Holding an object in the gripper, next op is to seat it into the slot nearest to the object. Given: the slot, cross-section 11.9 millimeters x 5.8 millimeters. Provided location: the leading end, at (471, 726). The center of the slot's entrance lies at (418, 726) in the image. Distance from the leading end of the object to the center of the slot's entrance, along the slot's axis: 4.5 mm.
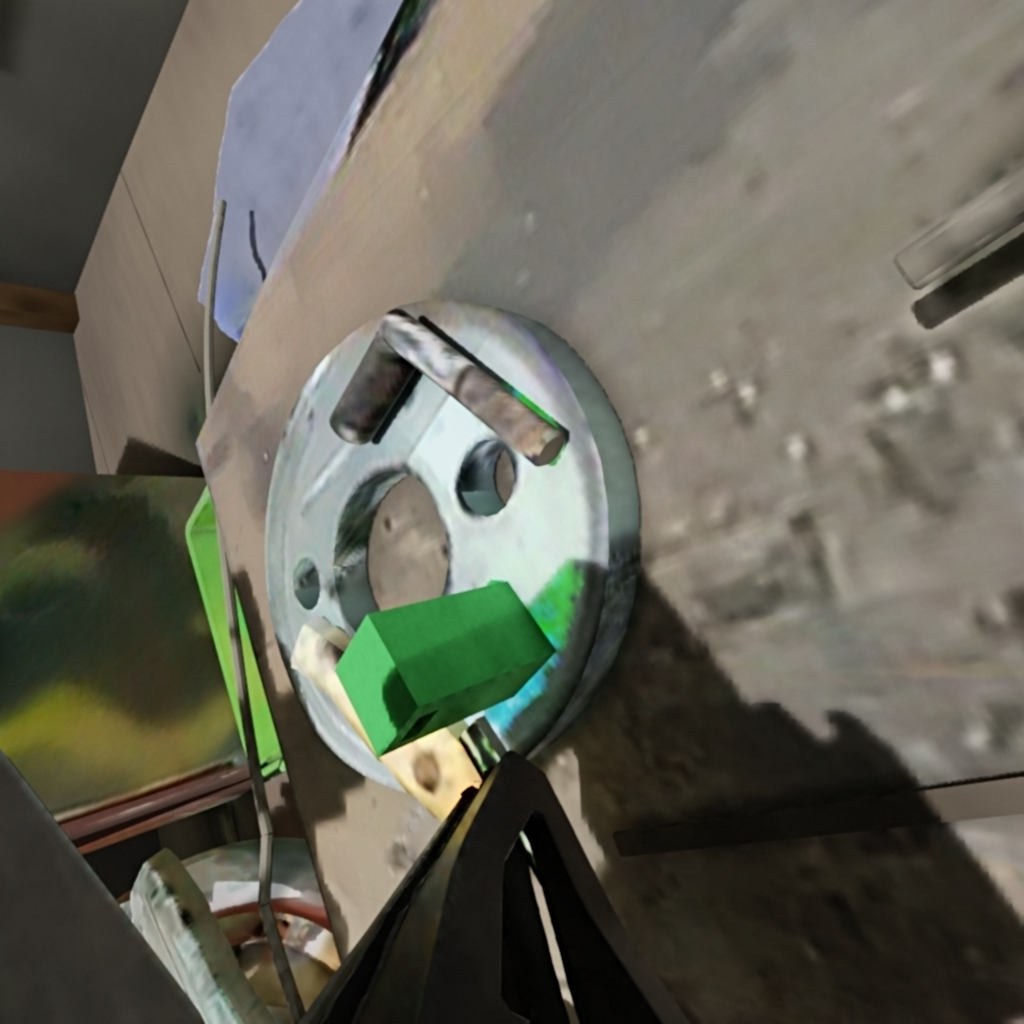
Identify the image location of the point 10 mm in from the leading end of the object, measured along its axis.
(492, 762)

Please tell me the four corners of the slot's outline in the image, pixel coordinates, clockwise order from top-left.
(419, 717), (439, 709), (418, 734), (398, 743)

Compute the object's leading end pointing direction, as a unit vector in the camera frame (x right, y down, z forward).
[-0.55, -0.72, 0.43]

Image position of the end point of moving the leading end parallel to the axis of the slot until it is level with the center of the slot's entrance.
(462, 711)

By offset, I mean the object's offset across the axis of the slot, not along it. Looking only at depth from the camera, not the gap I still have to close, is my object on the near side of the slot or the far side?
It's on the far side.

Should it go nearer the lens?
Yes

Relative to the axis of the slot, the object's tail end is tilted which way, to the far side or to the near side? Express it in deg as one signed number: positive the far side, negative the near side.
0

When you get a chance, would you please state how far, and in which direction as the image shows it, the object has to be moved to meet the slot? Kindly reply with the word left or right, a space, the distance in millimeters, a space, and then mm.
left 10.6 mm

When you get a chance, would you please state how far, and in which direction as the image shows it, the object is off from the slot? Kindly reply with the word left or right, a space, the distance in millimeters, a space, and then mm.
right 10.6 mm
